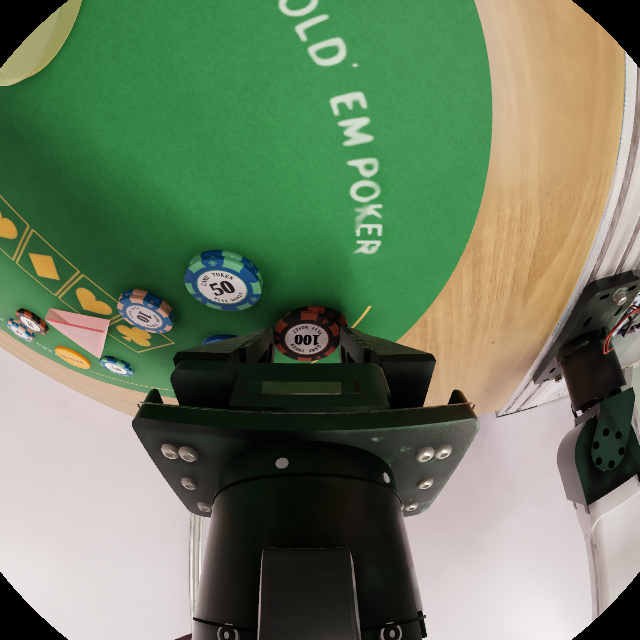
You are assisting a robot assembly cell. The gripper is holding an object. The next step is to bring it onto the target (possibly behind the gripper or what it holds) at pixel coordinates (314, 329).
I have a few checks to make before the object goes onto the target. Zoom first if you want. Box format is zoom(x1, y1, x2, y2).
zoom(240, 260, 390, 410)
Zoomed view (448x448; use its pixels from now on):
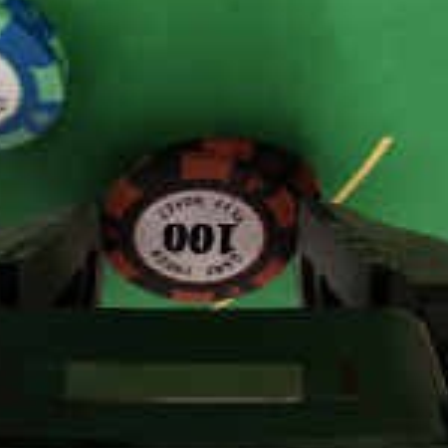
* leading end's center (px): [199, 227]
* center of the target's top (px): [223, 206]
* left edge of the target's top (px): [124, 203]
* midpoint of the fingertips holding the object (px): [199, 228]
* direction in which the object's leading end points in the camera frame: [-0.03, -0.66, 0.75]
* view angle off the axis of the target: 58.0°
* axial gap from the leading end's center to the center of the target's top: 5.2 mm
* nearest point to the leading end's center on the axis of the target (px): [223, 228]
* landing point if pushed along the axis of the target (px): [200, 205]
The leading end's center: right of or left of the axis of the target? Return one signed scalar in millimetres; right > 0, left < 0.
-4.7
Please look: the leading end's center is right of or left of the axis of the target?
left
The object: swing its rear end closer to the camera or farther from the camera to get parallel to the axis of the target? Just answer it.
farther
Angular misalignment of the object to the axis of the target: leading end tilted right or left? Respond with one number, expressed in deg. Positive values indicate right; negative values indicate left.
-1.3
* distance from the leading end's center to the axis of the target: 4.7 mm
